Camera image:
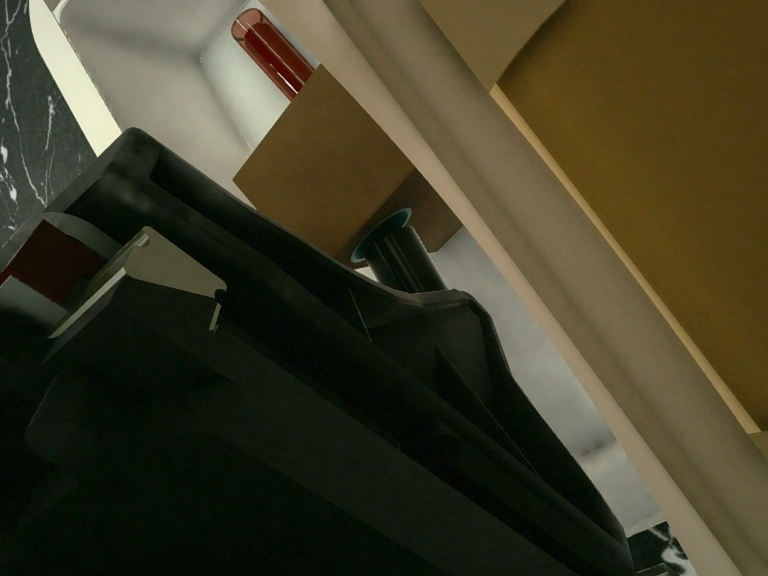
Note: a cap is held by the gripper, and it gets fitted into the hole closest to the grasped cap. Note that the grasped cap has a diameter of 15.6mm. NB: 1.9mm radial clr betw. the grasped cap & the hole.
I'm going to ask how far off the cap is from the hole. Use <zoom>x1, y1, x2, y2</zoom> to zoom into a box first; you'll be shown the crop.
<zoom>290, 170, 450, 330</zoom>
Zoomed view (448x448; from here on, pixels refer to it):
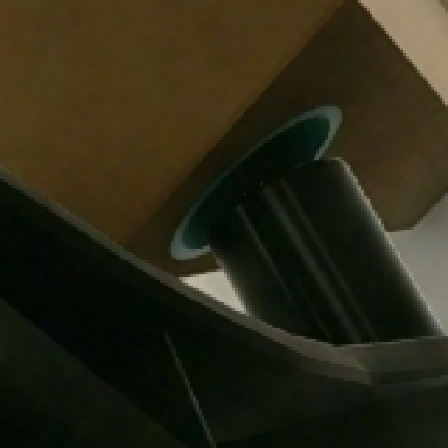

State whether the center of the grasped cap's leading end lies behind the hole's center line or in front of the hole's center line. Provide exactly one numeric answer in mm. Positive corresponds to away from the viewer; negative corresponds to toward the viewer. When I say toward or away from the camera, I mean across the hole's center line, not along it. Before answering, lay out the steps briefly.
Leading end at (274, 198), hole at (256, 184)
Gap along the axis ≈ 3.2 mm
Pushed straight in, it lands at (253, 175)
Its miss has a component of 8.8 px toward the viewer
Scale that way ≈ 2.66 px/mm
Offset = 8.8 / 2.66 = 3.3 mm
Final answer: -3.3

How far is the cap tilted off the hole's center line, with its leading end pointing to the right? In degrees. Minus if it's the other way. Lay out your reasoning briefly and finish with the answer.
Leading end at (274, 198)
10 mm back along its center line: (323, 286)
If it were straight, that would be at (340, 274)
The difference has a component of 20.6 px to the left
At about 10.38 px/mm, that's 20.6 / 10.38 = 2.0 mm
Its tail end leans asin(2.0 / 10) = 12° that way, so its leading end points to the right
Final answer: 12

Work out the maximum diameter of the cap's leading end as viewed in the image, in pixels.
159 px

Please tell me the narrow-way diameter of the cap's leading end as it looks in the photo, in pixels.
42 px

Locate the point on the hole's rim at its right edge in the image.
(329, 119)

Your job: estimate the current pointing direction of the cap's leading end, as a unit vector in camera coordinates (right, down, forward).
[-0.48, -0.86, 0.20]

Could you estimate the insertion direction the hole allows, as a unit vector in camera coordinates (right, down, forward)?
[-0.64, -0.74, 0.20]

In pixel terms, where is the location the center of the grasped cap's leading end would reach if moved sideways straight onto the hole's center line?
(276, 207)
